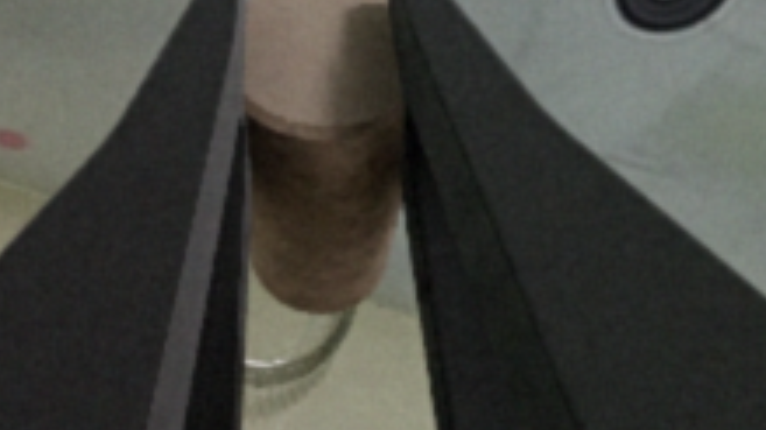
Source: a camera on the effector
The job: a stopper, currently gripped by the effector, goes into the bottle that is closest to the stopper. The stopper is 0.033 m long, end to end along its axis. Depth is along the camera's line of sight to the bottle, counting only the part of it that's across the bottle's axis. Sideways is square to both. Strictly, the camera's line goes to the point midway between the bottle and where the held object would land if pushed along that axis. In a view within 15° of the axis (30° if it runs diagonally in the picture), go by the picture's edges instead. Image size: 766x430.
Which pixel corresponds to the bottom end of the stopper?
(318,250)
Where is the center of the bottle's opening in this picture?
(254,251)
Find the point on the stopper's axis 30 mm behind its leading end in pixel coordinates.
(324,68)
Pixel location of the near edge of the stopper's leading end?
(285,310)
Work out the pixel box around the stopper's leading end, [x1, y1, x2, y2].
[248, 189, 389, 319]
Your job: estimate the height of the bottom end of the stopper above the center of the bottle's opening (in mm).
2 mm
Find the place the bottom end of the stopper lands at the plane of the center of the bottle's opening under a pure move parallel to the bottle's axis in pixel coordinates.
(312,260)
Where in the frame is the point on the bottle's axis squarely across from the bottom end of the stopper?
(259,241)
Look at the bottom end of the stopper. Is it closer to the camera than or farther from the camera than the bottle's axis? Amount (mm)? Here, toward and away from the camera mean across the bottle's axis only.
Farther, 4 mm
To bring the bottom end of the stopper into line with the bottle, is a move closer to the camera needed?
Yes
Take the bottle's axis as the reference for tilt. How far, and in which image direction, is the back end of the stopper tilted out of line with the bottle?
18° to the left
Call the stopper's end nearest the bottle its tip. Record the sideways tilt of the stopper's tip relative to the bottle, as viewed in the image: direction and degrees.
Right, 18°
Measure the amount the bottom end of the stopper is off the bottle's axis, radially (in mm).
7 mm
